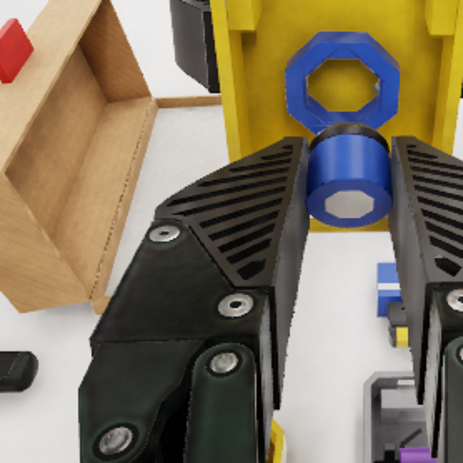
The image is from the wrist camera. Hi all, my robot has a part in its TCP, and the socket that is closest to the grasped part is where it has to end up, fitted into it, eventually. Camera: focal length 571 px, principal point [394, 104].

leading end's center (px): [349, 145]
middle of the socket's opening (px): [342, 93]
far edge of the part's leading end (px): [348, 168]
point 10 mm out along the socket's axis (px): [342, 110]
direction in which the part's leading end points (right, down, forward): [-0.06, -0.72, 0.69]
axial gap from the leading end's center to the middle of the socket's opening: 29.5 mm
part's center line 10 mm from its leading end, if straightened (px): [349, 167]
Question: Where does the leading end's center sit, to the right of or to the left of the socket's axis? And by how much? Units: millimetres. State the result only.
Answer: 2.0 mm right
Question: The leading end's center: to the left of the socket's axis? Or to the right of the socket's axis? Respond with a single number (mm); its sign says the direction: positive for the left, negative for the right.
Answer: -2.0
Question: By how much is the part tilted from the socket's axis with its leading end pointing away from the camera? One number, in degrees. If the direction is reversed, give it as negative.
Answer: -15
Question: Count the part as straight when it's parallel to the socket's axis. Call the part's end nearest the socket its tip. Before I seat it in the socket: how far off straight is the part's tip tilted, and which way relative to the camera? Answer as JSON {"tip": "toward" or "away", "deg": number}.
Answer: {"tip": "toward", "deg": 15}
